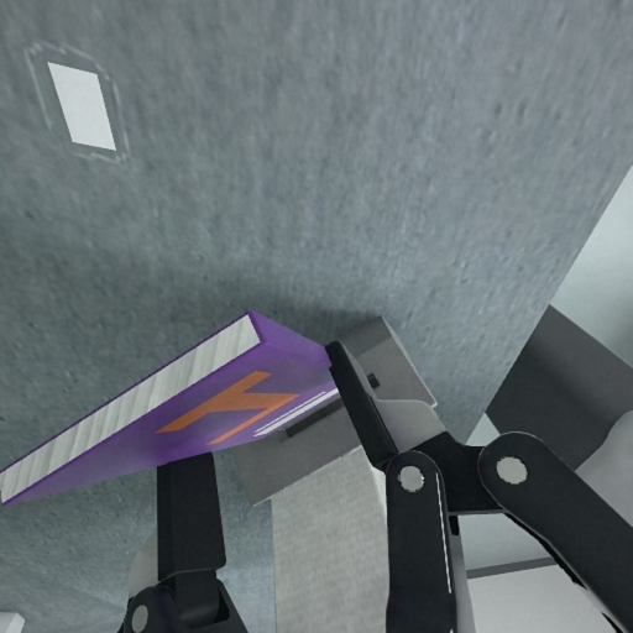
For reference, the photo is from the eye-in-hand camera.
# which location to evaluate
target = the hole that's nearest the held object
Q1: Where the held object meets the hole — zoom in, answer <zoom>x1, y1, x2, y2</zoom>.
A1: <zoom>30, 130, 410, 510</zoom>
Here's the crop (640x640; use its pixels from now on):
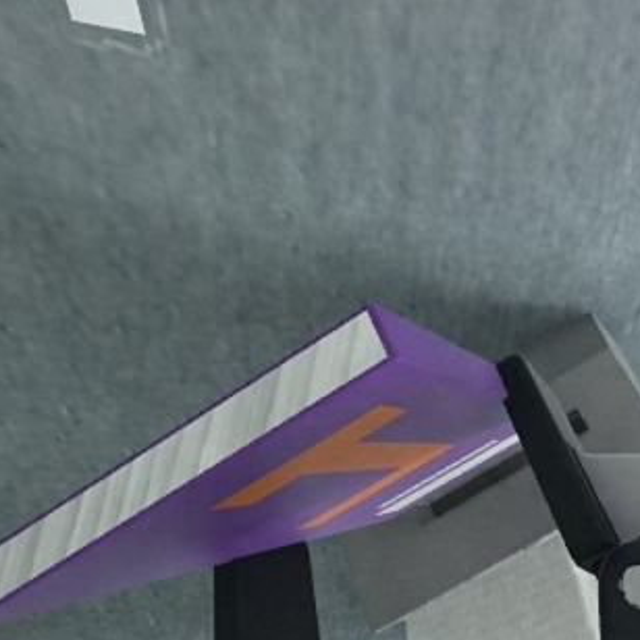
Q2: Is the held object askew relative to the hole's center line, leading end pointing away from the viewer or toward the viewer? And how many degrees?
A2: 2° away
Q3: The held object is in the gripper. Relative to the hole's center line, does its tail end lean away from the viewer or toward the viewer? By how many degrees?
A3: 2° toward
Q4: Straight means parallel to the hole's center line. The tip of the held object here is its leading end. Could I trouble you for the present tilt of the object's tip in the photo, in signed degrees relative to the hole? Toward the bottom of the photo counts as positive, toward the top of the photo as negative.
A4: -4°
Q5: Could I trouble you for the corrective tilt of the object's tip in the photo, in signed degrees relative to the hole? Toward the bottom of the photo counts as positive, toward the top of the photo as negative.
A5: +4°
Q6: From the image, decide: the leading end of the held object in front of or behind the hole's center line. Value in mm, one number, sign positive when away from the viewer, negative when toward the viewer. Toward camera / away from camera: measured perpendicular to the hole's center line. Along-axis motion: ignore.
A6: 3.7
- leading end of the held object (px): [472, 458]
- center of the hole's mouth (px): [498, 467]
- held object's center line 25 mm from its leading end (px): [441, 460]
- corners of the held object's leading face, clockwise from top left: [382, 497], [556, 396], [568, 417], [391, 519]
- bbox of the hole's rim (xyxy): [411, 407, 589, 526]
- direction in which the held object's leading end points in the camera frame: [0.29, 0.23, 0.93]
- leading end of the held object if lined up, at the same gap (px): [483, 465]
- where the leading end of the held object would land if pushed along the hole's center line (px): [487, 461]
